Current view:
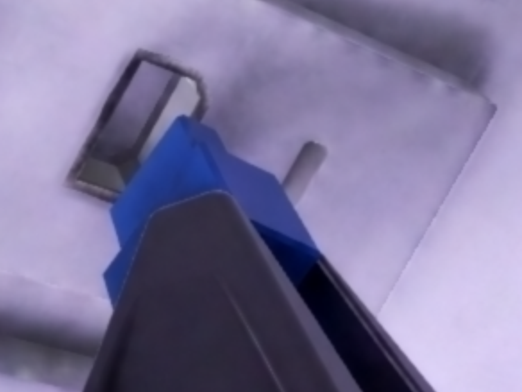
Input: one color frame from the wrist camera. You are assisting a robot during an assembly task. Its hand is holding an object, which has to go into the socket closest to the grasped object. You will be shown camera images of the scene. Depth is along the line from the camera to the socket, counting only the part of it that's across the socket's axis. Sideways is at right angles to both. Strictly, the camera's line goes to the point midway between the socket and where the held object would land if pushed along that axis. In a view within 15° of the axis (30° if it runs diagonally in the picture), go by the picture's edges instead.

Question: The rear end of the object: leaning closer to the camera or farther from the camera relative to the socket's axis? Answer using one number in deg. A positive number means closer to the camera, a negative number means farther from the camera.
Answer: -1
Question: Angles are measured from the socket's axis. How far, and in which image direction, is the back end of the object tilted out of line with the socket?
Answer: 4° to the left
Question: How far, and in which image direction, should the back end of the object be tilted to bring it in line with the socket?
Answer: 4° to the right
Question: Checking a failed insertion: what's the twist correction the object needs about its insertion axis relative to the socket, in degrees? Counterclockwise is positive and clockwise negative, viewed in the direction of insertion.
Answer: 5°
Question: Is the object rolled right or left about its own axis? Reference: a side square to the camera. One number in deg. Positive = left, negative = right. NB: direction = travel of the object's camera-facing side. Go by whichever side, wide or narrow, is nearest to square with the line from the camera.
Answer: 35
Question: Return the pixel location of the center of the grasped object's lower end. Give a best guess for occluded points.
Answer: (167,174)
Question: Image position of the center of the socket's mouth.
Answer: (143,132)
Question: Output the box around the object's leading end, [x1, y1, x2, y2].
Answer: [110, 114, 217, 227]
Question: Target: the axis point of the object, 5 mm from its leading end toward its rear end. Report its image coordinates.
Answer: (177,197)
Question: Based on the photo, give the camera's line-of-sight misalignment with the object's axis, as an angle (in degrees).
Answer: 38°
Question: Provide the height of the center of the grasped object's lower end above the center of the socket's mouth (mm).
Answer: 11.2 mm
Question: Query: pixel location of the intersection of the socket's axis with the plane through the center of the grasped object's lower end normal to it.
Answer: (166,175)
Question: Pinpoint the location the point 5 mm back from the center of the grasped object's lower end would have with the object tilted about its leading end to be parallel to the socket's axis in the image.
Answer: (179,196)
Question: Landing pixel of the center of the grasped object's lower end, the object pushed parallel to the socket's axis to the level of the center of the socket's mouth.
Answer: (144,132)
